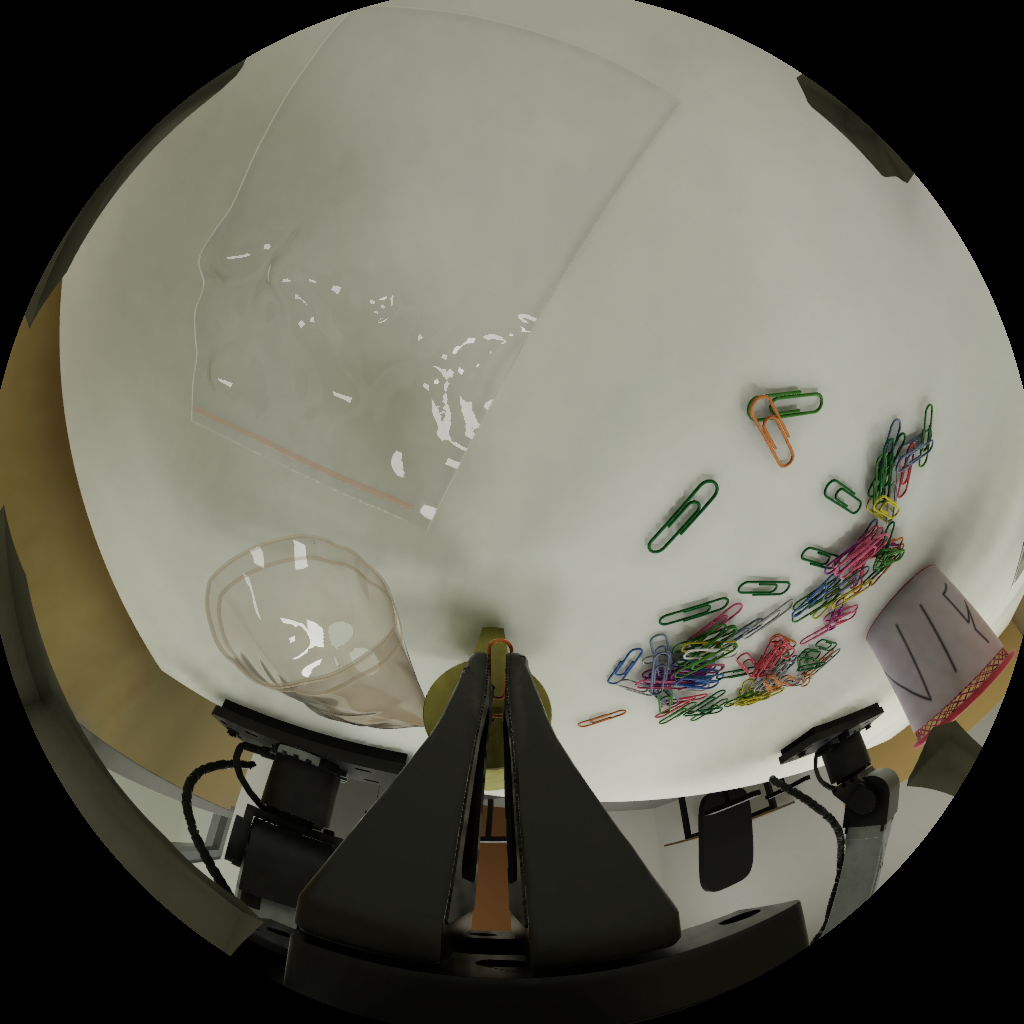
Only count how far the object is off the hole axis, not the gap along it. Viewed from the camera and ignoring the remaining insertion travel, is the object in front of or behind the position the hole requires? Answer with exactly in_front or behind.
in_front
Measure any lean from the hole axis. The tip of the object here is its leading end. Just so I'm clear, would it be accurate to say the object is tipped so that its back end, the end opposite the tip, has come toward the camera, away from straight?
No
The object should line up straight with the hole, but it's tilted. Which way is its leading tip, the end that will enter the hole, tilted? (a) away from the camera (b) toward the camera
b
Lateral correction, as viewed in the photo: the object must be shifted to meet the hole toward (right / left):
Left
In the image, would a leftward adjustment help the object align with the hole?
Yes
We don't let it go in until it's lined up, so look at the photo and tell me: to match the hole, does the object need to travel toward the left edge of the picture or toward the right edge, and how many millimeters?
Toward the left edge, 3.1 mm
